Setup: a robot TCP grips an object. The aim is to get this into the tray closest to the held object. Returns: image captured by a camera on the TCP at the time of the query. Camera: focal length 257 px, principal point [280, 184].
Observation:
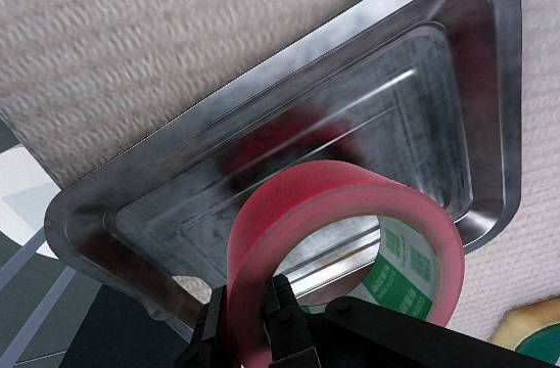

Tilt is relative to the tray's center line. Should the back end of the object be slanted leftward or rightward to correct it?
It should be slanted leftward.
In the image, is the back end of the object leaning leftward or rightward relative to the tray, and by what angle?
Rightward, 8.1°
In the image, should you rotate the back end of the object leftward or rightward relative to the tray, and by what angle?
Leftward, 8.1°
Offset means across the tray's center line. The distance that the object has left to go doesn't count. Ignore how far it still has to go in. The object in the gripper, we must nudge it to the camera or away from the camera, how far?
To the camera, 1.6 mm.
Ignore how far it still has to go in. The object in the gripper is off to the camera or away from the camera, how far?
Away from the camera, 1.6 mm.
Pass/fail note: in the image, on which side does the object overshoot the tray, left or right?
Left
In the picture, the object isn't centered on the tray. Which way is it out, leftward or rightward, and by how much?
Leftward, 1.3 mm
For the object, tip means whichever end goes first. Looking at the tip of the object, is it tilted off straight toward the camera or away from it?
Away
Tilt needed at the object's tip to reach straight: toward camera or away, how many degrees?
Toward, 13.1°
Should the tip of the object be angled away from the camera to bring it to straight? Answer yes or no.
no
